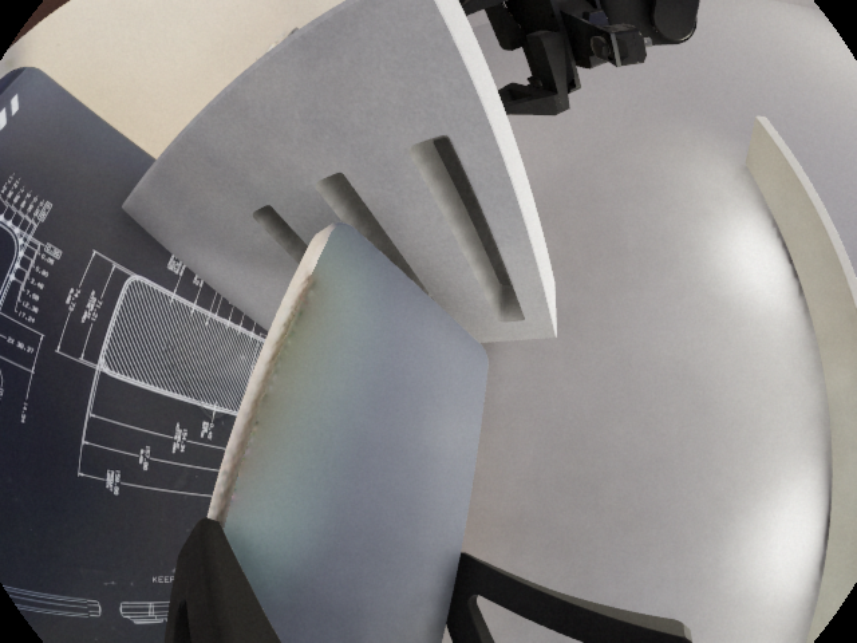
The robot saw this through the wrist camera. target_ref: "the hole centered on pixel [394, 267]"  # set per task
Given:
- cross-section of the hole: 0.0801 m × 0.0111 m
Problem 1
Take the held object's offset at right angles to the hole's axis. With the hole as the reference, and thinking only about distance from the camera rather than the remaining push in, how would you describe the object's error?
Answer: Closer to the camera than the target
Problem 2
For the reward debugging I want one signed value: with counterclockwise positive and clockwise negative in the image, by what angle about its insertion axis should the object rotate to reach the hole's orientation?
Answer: -12°
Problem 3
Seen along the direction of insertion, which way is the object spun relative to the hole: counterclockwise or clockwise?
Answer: It's spun counterclockwise.
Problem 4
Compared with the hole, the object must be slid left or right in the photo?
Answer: Left
